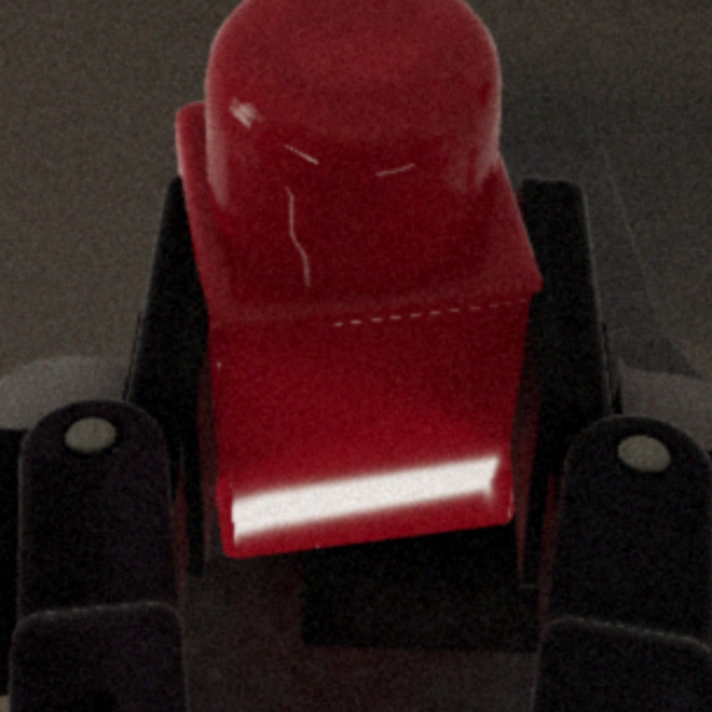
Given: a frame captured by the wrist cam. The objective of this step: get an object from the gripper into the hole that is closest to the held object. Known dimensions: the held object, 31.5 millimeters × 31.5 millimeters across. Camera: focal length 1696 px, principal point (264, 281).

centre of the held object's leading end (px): (346, 425)
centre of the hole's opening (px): (454, 519)
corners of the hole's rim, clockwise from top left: (310, 398), (591, 406), (616, 656), (300, 645)
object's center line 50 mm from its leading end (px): (352, 90)
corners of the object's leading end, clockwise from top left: (192, 337), (454, 305), (516, 523), (224, 561)
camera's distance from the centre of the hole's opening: 20.3 cm
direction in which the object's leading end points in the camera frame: [0.02, 0.67, 0.74]

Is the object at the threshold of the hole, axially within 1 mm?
no
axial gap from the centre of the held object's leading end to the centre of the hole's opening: 15 mm
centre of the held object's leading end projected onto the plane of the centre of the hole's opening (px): (344, 500)

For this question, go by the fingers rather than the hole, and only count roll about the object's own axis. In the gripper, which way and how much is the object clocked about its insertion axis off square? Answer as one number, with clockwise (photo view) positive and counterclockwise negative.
-11°

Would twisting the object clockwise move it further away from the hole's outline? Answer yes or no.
No

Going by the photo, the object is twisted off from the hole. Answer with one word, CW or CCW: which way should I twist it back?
CW

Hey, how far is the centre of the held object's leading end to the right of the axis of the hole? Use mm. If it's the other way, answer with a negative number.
-13

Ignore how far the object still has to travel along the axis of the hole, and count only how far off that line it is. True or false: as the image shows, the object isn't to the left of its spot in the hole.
False

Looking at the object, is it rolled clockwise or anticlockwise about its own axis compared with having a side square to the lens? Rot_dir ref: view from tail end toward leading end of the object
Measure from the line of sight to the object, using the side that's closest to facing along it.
anticlockwise

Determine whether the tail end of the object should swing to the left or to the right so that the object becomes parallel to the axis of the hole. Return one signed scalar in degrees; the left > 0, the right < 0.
0
